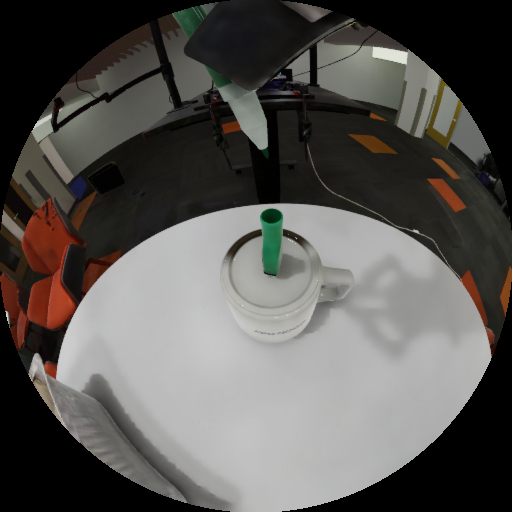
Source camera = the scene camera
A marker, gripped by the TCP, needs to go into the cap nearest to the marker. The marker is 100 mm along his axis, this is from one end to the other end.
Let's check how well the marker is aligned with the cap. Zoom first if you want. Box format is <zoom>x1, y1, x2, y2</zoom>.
<zoom>170, 100, 360, 290</zoom>
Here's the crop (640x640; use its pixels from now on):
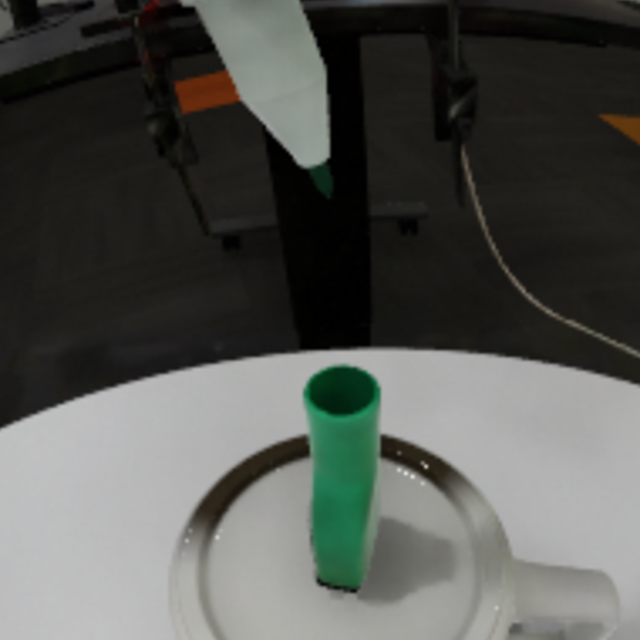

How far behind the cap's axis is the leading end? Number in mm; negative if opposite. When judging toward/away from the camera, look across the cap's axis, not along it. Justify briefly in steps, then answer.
Leading end at (330, 200), cap at (341, 390)
Gap along the axis ≈ 29.7 mm
Pushed straight in, it lands at (342, 390)
Its miss has a component of 0.5 px toward the viewer
Scale that way ≈ 5.18 px/mm
Offset = 0.5 / 5.18 = 0.1 mm
Answer: -0.1

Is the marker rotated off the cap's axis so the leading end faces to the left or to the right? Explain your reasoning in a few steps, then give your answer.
Leading end at (330, 200)
20 mm back along its center line: (259, 29)
If it were straight, that would be at (314, 18)
The difference has a component of 56.5 px to the left
At about 11.44 px/mm, that's 56.5 / 11.44 = 4.9 mm
Its upper end leans asin(4.9 / 20) = 14° that way, so its leading end points to the right
Answer: right

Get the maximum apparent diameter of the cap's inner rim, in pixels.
67

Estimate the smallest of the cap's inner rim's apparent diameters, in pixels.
48

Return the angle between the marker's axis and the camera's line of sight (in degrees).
63

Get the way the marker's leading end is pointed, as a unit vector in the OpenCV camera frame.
[0.35, 0.49, 0.80]

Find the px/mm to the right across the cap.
7.2

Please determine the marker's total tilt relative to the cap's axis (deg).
14
